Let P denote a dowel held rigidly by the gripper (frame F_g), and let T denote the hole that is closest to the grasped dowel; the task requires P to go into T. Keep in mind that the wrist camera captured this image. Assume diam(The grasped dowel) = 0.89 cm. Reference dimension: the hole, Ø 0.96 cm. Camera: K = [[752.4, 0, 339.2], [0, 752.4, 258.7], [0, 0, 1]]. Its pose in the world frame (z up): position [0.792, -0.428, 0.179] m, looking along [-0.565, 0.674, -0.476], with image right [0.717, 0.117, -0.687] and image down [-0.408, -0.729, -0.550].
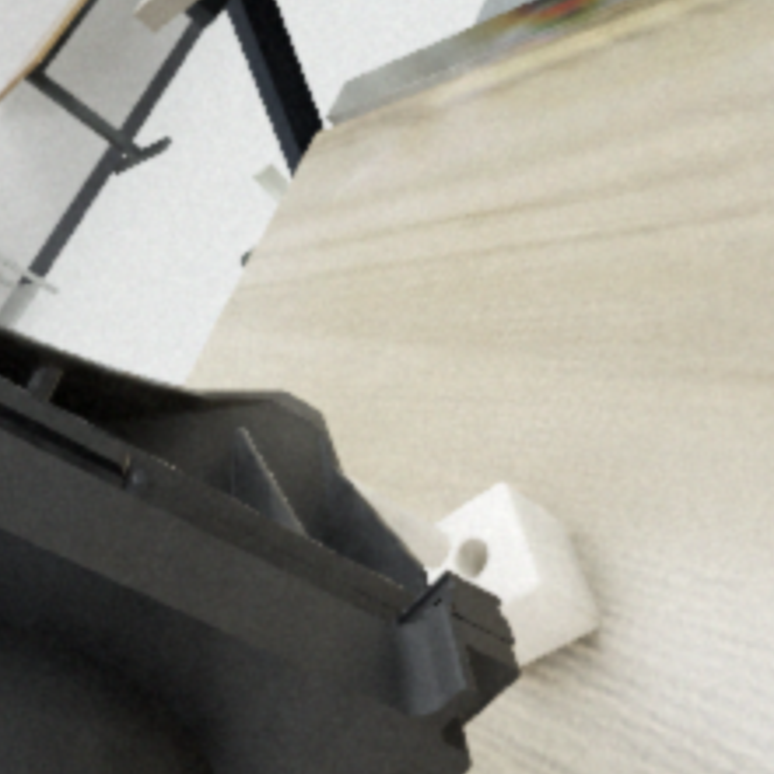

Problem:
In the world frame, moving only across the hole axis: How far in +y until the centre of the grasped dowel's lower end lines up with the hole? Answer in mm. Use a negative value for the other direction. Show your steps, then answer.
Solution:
Move down in the image ≈ -2.7 mm, along [-0.55, -0.83, 0.00]
Move away from the camera ≈ 3.0 mm, along [-0.83, 0.55, 0.00]
y: -2.7 × -0.83 + 3.0 × 0.55 = 3.9 mm
=> 3.9

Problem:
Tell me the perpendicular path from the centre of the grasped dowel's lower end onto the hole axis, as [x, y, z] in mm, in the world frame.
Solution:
[-1.0, 3.9, 0.0]

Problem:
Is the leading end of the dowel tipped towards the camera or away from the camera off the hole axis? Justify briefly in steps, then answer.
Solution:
If it were straight, the dowel would be seen about 44° from end-on
It's seen about 58° from end-on
Its tail end leans 58 - 44 = 14° away from the camera, so its leading end points towards the camera
=> towards

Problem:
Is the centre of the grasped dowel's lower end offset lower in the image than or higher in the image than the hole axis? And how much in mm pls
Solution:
lower, 2.7 mm

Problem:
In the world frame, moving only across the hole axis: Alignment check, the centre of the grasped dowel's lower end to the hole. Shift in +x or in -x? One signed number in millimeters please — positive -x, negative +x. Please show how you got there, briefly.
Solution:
Move down in the image ≈ -2.7 mm, along [-0.55, -0.83, 0.00]
Move away from the camera ≈ 3.0 mm, along [-0.83, 0.55, 0.00]
x: -2.7 × -0.55 + 3.0 × -0.83 = -1.0 mm
=> 1.0

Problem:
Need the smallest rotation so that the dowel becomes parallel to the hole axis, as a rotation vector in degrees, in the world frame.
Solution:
[8, 12, 0]

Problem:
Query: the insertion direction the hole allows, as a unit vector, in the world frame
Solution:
[0.00, 0.00, -1.00]

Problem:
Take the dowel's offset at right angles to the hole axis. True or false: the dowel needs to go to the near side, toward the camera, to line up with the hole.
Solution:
False

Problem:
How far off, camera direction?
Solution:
3.0 mm too close to the camera.
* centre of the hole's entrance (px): (470, 556)
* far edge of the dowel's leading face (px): (430, 546)
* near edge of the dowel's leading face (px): (448, 557)
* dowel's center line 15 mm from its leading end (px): (388, 522)
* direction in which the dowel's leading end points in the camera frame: [0.80, 0.54, 0.26]
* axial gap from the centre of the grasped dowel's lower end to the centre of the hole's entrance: 13.5 mm
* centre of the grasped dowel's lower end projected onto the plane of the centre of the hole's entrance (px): (473, 572)
